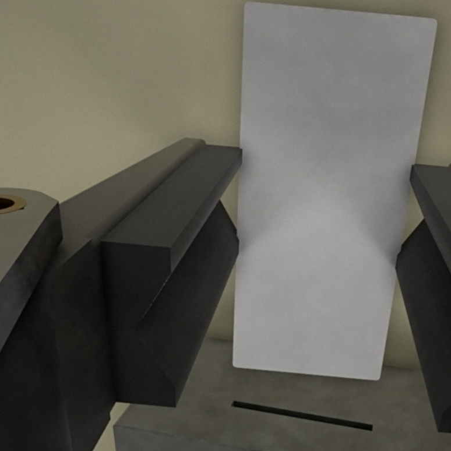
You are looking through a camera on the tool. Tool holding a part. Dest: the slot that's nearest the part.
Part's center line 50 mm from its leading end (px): x=327, y=152
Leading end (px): x=306, y=372
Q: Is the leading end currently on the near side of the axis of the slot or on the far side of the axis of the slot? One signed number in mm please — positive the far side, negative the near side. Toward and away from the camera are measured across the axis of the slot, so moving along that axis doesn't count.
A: -1.7
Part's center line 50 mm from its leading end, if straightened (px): x=323, y=154
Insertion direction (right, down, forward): [-0.07, 0.89, 0.45]
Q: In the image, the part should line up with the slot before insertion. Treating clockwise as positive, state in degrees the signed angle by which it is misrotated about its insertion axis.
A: -8°
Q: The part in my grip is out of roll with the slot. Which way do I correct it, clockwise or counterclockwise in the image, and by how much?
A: Clockwise, by 8°.
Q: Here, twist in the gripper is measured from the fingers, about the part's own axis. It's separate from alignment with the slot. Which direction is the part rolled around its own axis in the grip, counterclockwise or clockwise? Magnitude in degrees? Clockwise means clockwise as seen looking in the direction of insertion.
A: 0 deg
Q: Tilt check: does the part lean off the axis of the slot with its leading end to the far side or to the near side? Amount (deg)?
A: Near side, 3 deg
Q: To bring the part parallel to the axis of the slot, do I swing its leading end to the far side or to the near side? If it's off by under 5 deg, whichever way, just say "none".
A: none
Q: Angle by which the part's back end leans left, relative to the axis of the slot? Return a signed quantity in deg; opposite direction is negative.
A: -1
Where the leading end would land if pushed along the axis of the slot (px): x=302, y=420
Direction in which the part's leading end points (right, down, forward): [-0.08, 0.91, 0.40]
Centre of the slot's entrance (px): x=301, y=415
